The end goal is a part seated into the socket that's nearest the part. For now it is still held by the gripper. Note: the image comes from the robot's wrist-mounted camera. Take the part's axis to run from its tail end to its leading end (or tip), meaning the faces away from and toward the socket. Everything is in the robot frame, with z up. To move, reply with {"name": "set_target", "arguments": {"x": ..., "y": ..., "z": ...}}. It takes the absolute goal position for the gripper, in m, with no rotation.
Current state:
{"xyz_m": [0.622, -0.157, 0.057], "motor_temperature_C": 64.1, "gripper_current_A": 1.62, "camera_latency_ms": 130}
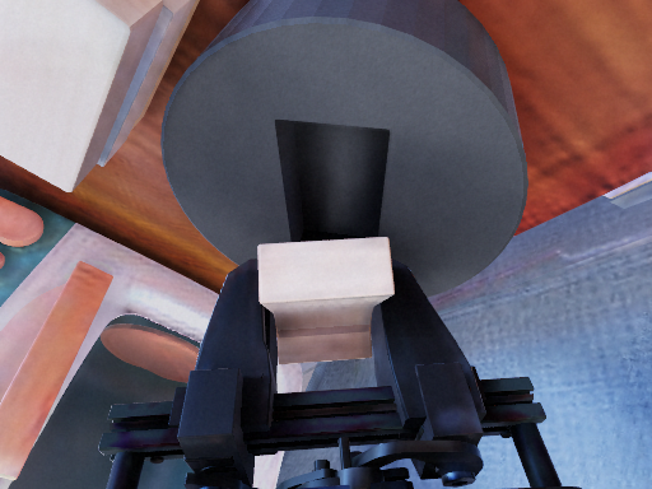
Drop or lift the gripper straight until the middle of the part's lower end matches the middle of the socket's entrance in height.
{"name": "set_target", "arguments": {"x": 0.622, "y": -0.157, "z": 0.038}}
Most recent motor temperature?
64.1 C
